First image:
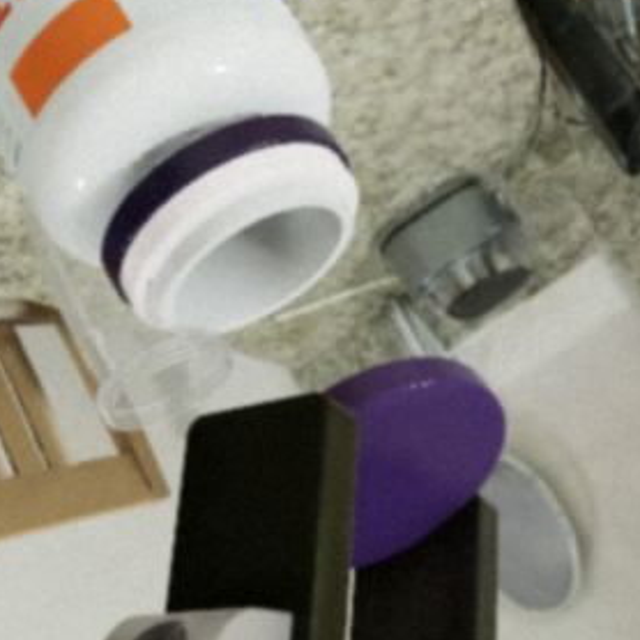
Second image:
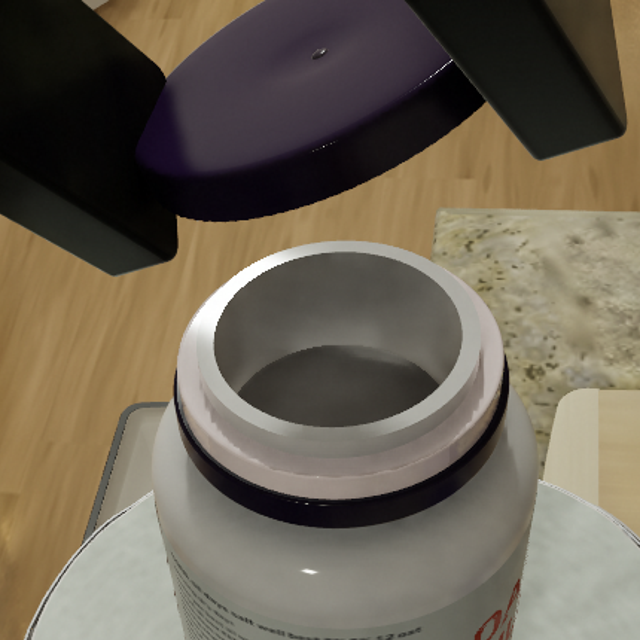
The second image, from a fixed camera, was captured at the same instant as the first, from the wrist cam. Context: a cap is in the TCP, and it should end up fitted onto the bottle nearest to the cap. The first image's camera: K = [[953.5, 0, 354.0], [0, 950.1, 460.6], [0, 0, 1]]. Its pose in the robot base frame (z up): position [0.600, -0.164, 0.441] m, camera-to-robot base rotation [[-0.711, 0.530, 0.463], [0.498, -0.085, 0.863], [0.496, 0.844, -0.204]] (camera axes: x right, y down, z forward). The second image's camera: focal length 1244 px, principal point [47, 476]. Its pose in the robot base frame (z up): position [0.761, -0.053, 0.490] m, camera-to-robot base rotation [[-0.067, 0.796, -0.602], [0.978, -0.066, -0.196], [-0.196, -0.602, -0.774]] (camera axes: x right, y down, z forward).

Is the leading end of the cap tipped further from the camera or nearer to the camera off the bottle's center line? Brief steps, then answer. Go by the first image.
If it were straight, the cap would be seen about 79° from end-on
It's seen about 56° from end-on
Its back end leans 79 - 56 = 23° nearer to the camera, so its leading end points further from the camera
Final answer: Further
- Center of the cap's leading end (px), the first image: [372, 460]
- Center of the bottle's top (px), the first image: [260, 271]
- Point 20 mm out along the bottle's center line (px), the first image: [327, 384]
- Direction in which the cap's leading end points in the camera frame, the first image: [-0.43, -0.71, 0.56]
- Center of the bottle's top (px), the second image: [334, 332]
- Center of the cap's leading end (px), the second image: [330, 95]
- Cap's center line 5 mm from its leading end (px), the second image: [310, 50]
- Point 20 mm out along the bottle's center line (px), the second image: [331, 198]
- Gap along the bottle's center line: 32.7 mm
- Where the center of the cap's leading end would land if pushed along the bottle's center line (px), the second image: [336, 333]
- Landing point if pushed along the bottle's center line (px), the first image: [260, 272]
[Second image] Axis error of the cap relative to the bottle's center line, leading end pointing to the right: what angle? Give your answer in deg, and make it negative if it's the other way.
+20
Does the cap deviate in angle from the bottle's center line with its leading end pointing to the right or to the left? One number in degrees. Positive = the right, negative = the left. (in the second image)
+20
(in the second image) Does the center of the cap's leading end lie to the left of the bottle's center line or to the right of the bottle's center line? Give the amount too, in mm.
0.2 mm right
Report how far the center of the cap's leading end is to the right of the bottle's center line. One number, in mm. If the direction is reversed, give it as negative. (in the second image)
+0.2
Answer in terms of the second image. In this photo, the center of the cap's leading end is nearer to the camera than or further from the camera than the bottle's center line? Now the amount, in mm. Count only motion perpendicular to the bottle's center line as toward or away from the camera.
0.1 mm nearer
